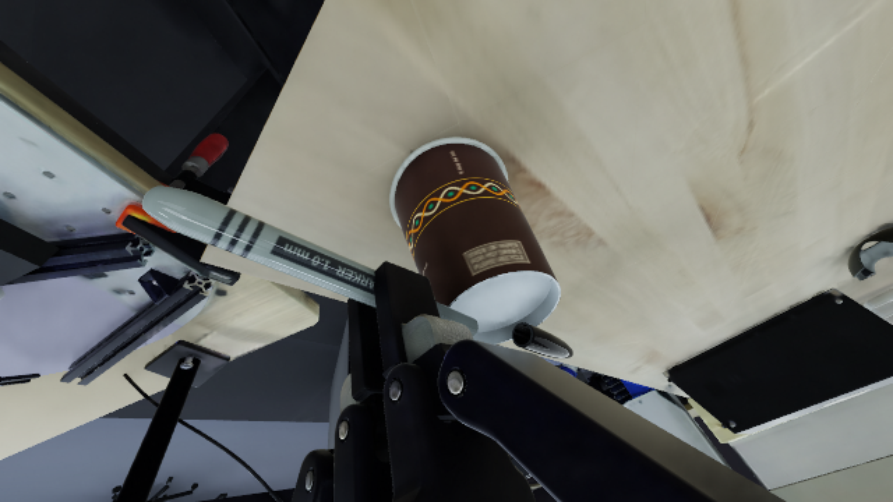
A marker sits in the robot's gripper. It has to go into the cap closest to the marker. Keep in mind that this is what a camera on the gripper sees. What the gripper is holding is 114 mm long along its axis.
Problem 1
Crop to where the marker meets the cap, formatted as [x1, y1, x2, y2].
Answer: [420, 230, 580, 390]
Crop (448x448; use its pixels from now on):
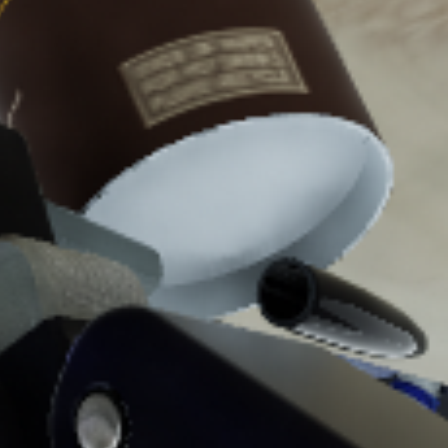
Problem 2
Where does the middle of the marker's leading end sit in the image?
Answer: (141, 273)
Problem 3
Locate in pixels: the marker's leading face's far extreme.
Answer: (124, 266)
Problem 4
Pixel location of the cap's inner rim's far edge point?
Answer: (262, 283)
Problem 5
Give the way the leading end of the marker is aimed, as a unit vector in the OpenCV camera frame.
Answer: [0.72, 0.42, 0.55]
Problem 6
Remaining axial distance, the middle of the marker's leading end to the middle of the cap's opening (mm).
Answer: 32.5 mm
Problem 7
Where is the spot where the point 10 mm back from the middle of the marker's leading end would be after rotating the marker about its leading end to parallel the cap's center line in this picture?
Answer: (98, 257)
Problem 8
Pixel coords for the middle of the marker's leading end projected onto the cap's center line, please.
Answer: (170, 247)
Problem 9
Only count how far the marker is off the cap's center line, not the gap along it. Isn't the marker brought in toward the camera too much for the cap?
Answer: No
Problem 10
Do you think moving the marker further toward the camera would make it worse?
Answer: No
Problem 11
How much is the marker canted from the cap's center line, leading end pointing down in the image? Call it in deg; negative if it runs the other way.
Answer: 2
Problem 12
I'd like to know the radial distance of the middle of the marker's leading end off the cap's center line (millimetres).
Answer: 6.8
